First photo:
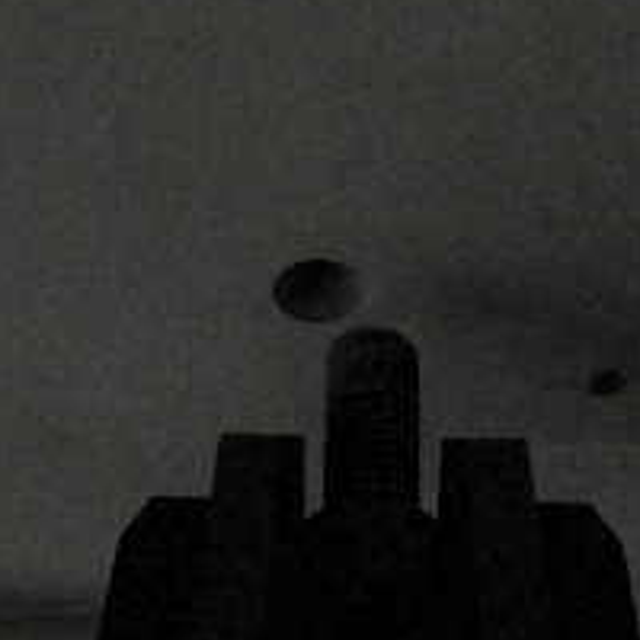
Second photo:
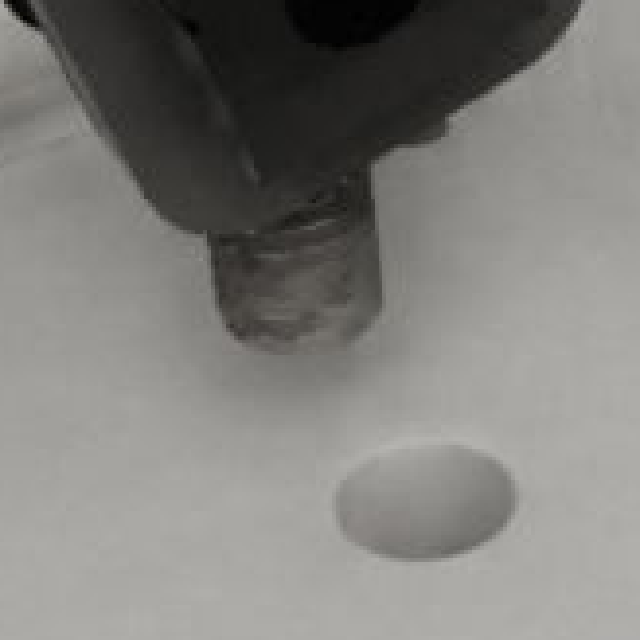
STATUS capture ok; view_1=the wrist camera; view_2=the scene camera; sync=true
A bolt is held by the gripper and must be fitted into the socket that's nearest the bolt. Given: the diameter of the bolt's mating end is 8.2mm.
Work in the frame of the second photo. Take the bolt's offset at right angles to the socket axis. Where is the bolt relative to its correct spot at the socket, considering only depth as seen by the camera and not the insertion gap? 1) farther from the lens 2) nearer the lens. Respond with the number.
1

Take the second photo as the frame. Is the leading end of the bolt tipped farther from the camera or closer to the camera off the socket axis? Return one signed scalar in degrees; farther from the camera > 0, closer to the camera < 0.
0.2

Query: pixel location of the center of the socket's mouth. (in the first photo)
(320, 293)

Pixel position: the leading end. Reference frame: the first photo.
(373, 354)

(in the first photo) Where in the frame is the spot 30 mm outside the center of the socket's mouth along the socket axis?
(311, 557)

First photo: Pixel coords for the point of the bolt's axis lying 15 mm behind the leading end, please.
(371, 490)

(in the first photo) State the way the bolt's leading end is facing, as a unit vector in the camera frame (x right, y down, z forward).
[-0.02, -0.71, 0.71]

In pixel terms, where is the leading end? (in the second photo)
(300, 303)

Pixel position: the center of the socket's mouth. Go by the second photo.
(424, 497)

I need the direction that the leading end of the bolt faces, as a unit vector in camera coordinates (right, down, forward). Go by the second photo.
[0.18, 0.75, 0.64]

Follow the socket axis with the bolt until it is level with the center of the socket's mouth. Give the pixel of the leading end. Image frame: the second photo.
(320, 464)

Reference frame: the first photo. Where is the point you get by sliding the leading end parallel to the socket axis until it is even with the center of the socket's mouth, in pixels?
(373, 269)

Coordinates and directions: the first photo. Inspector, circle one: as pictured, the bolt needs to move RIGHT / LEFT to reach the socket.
Left

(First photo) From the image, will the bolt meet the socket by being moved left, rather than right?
Yes
